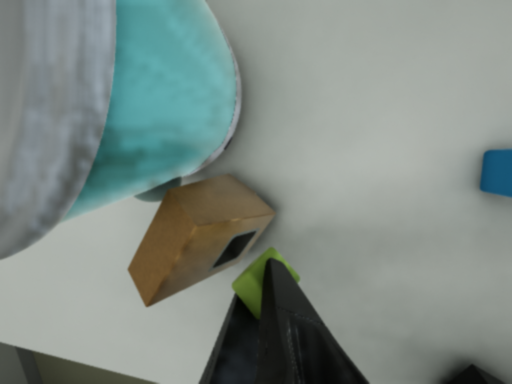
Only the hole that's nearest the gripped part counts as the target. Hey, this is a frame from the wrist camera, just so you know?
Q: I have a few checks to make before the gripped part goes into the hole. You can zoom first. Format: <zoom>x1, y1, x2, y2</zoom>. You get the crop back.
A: <zoom>180, 190, 290, 300</zoom>
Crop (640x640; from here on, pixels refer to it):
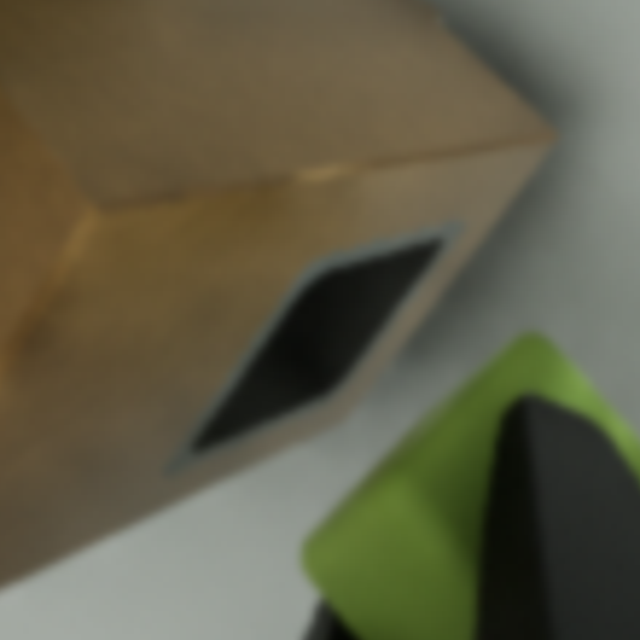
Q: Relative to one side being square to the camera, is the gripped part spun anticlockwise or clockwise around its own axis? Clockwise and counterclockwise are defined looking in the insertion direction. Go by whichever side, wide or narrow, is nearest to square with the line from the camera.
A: clockwise
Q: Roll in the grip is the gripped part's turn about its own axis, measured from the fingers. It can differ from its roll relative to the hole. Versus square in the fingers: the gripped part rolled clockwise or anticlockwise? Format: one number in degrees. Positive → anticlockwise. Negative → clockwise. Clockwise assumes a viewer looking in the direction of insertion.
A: 15
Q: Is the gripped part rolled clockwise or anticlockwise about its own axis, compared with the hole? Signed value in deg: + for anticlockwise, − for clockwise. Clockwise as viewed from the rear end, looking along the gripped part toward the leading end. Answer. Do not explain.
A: 23
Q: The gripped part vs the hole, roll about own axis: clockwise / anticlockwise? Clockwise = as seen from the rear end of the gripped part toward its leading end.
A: anticlockwise
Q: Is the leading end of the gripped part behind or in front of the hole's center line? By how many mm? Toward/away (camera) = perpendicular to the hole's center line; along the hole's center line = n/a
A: Can't tell exactly from this view: probably between 8.0 mm in front and 2.0 mm behind. A closer look or another angle would help.
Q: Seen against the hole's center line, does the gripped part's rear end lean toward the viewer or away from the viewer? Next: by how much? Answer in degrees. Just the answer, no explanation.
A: away, 14 degrees
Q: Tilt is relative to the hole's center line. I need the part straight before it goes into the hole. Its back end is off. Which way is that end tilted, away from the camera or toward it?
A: Away from the camera.
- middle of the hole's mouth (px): (325, 340)
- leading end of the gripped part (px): (411, 435)
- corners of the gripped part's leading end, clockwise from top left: (434, 404), (537, 315), (381, 478), (285, 556)
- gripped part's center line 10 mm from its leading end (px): (476, 511)
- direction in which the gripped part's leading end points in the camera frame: [-0.67, -0.71, 0.20]
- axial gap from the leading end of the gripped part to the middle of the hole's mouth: 15.5 mm
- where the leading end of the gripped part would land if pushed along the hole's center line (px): (321, 328)
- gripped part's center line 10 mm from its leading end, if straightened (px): (476, 511)
